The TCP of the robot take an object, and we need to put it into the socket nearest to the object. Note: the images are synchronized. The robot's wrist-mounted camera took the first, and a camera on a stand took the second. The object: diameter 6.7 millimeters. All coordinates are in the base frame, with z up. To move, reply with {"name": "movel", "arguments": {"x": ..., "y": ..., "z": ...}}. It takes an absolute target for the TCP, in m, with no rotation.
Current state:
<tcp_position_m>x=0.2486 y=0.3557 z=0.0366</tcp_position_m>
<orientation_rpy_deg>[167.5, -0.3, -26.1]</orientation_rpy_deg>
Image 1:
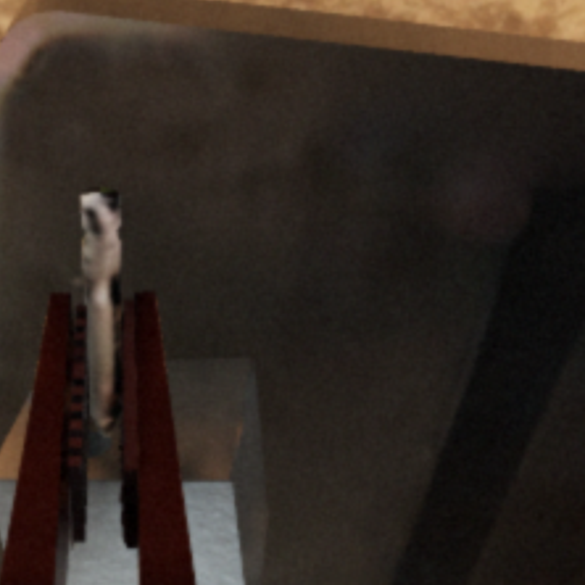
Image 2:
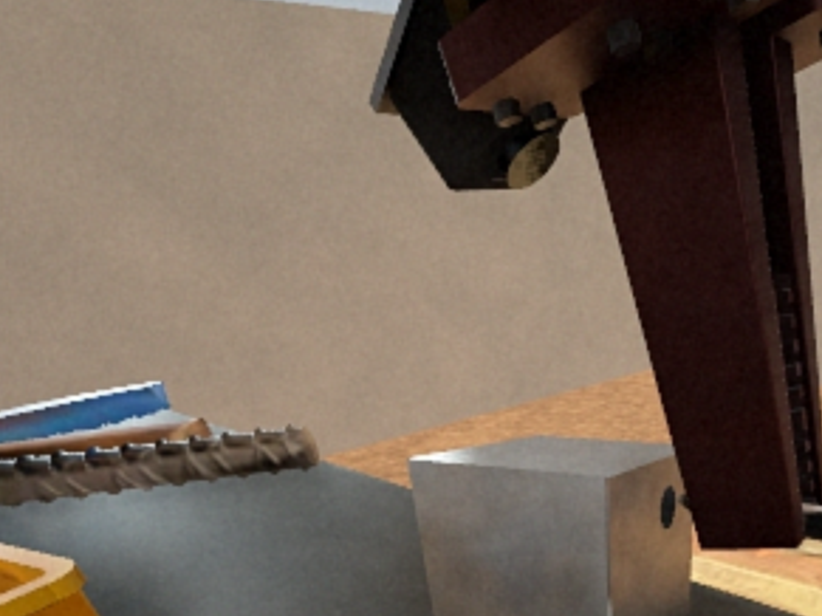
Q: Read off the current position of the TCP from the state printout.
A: x=0.2486 y=0.3557 z=0.0366
